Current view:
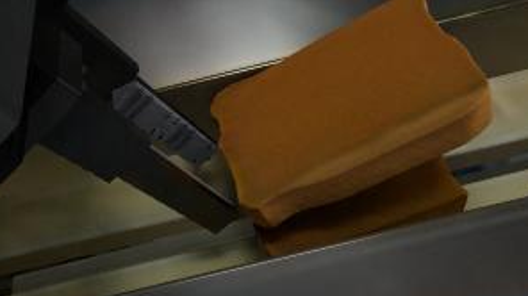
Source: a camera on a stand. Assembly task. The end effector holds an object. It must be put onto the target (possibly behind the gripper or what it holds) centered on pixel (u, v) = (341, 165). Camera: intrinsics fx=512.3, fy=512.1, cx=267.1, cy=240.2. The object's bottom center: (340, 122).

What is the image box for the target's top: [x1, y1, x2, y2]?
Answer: [224, 84, 480, 264]
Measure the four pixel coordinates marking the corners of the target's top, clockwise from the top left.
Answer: (224, 138), (401, 84), (480, 196), (267, 264)
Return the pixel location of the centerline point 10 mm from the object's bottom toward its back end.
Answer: (331, 102)
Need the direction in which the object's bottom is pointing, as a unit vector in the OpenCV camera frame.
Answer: [0.43, 0.54, 0.73]
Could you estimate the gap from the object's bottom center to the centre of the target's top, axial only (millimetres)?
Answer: 19.7
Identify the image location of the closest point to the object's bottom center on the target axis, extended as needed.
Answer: (341, 129)
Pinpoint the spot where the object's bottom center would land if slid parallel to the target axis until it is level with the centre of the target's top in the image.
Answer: (341, 158)
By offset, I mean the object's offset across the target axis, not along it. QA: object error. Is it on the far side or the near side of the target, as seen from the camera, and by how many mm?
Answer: Far side, 3.6 mm
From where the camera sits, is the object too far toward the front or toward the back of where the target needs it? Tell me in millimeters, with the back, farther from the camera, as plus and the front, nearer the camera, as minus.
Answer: +3.6 mm
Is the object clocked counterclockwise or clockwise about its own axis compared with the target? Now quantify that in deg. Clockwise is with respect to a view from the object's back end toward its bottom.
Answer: 5° clockwise
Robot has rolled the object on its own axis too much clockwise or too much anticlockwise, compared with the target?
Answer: clockwise
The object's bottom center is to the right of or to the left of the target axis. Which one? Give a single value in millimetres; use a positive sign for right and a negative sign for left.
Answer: -0.2
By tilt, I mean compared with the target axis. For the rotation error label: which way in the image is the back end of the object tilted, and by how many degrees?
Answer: Left, 18°
